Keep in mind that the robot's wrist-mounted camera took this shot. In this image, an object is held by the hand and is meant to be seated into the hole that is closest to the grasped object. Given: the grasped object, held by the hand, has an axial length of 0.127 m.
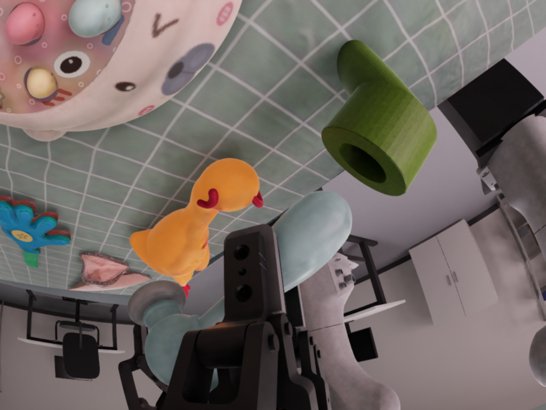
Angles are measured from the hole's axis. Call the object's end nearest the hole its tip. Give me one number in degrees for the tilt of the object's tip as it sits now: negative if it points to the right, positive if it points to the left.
-7°

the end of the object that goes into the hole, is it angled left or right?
right

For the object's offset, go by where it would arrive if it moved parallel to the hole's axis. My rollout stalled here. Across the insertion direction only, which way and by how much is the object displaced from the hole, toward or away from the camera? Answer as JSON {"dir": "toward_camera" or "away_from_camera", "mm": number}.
{"dir": "toward_camera", "mm": 19.9}

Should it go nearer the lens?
No

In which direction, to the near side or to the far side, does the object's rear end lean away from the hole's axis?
near side

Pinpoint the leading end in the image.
(342, 200)

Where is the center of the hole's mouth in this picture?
(362, 163)

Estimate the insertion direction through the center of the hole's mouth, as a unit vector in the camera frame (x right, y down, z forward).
[0.62, -0.78, 0.04]

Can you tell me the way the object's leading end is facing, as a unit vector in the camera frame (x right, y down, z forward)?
[0.72, -0.66, 0.19]

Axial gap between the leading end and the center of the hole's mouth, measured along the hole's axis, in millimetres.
29.5 mm

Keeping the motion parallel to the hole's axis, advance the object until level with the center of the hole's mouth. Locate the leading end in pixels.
(374, 156)

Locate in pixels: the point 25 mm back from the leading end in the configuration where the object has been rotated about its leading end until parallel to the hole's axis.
(311, 240)
